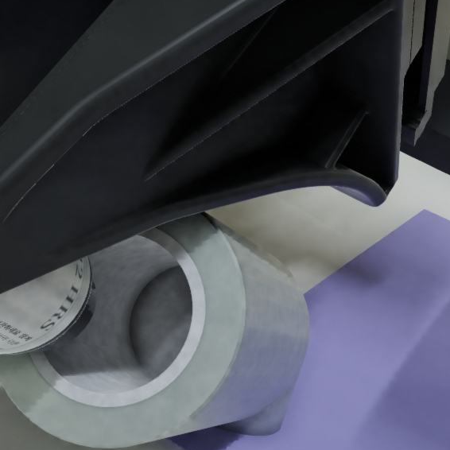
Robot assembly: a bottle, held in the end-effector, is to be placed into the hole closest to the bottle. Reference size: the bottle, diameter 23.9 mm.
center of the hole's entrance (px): (113, 311)
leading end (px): (46, 303)
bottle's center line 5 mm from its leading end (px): (33, 294)
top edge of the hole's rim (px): (131, 233)
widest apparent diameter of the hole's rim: 164 px
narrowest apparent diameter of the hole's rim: 152 px
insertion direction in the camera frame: [0.06, 0.15, 0.99]
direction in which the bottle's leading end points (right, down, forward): [-0.04, 0.35, 0.94]
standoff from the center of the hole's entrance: 3.8 mm
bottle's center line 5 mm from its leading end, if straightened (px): (30, 300)
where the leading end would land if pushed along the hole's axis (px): (57, 305)

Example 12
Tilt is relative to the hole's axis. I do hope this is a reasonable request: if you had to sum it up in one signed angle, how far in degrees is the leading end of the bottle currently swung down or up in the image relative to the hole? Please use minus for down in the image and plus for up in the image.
-12.5°

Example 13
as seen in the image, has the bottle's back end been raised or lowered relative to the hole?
it's been raised.

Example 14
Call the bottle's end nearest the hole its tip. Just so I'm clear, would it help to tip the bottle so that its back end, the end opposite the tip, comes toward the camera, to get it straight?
No

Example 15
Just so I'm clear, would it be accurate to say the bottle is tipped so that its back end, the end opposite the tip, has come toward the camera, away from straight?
Yes

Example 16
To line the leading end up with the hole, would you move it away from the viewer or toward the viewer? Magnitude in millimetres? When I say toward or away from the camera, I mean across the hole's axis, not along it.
toward, 10.8 mm

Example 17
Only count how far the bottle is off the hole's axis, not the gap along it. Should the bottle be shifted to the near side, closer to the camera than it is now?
Yes
